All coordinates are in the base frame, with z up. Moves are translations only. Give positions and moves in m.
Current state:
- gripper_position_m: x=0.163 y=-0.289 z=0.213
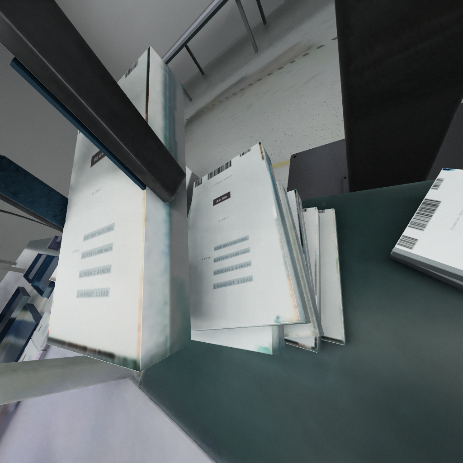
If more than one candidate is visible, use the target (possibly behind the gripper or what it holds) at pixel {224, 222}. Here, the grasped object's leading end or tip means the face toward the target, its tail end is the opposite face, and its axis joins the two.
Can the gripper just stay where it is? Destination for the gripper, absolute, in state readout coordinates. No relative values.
x=0.163 y=-0.289 z=0.213
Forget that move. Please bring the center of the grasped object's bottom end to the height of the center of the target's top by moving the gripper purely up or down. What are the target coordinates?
x=0.163 y=-0.289 z=0.159
